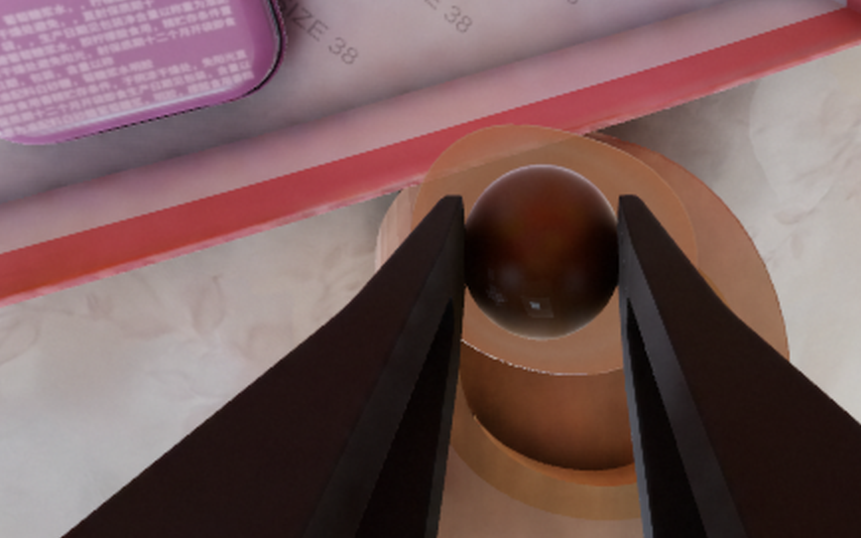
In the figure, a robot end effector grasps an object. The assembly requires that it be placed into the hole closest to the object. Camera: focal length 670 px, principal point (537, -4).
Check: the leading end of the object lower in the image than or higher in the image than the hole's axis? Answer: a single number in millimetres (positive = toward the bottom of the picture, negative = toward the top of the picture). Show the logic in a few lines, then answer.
Leading end at (552, 239), hole at (592, 350)
Gap along the axis ≈ 21.0 mm
Pushed straight in, it lands at (531, 243)
Its miss has a component of 107.4 px toward the top of the picture
Scale that way ≈ 5.55 px/mm
Offset = 107.4 / 5.55 = 19.4 mm
Answer: -19.4
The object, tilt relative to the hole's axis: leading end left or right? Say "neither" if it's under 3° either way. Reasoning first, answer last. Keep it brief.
Leading end at (552, 239)
10 mm back along its center line: (552, 242)
If it were straight, that would be at (565, 236)
The difference has a component of 12.8 px left
At about 6.14 px/mm, that's 12.8 / 6.14 = 2.1 mm
Its tail end leans asin(2.1 / 10) = 12° that way, so its leading end points right
Answer: Right
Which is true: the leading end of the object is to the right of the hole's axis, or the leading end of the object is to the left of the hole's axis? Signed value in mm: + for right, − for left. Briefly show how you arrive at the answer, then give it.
Leading end at (552, 239), hole at (592, 350)
Gap along the axis ≈ 21.0 mm
Pushed straight in, it lands at (531, 243)
Its miss has a component of 59.8 px left
Scale that way ≈ 4.95 px/mm
Offset = 59.8 / 4.95 = 12.1 mm
Answer: -12.1
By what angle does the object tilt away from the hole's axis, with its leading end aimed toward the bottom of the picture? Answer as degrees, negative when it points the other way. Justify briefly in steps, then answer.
Leading end at (552, 239)
10 mm back along its center line: (552, 242)
If it were straight, that would be at (565, 236)
The difference has a component of 6.5 px toward the bottom of the picture
At about 6.69 px/mm, that's 6.5 / 6.69 = 1.0 mm
Its tail end leans asin(1.0 / 10) = 6° that way, so its leading end points toward the top of the picture
Answer: -6
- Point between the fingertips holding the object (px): (541, 225)
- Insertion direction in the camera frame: [-0.19, 0.37, 0.91]
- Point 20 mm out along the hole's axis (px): (623, 363)
